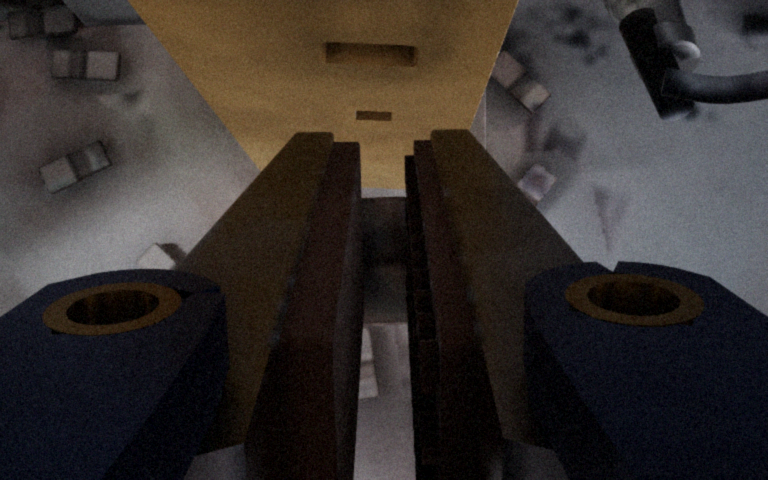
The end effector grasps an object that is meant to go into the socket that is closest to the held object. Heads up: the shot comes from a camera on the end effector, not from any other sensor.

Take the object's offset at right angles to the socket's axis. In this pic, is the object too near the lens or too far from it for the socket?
Too far
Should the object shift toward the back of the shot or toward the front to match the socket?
Toward the front
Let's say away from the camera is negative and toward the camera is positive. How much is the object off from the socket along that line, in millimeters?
-3 mm
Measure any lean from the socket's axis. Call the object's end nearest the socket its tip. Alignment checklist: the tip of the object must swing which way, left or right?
right
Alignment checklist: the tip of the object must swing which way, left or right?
right
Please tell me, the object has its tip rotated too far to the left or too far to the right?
Too far to the left.
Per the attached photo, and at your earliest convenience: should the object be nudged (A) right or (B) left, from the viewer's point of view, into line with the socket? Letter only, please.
B
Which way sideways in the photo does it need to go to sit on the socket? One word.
left
